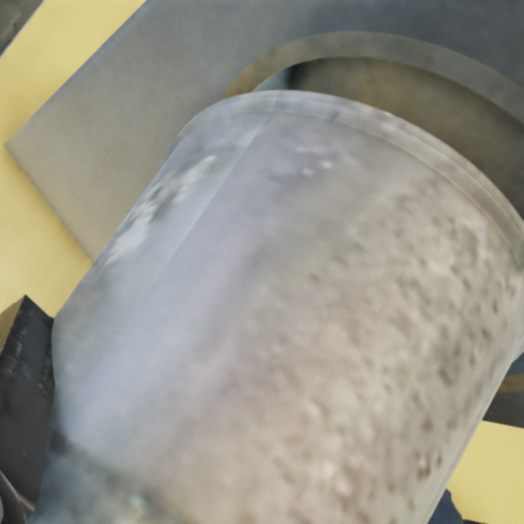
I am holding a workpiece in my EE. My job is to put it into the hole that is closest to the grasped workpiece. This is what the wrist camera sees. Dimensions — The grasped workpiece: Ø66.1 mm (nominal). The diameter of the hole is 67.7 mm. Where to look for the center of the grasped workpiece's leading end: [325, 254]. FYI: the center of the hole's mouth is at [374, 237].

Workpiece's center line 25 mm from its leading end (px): [252, 366]
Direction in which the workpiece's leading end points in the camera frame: [0.56, -0.69, 0.46]
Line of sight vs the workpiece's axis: 54°
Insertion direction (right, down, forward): [0.67, -0.62, 0.42]
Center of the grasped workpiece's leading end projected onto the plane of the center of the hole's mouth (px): [352, 224]
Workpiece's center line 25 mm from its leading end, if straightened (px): [234, 353]
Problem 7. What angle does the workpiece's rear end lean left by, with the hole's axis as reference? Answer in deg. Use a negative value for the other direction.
-8
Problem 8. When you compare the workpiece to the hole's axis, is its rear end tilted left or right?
Right
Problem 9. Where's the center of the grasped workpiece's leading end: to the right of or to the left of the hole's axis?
Left
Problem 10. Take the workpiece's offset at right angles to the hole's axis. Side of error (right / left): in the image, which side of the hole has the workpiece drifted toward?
Left
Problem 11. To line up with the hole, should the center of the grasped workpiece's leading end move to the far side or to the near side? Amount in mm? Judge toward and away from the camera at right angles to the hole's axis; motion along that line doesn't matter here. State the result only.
1 mm to the near side
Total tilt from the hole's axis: 8°
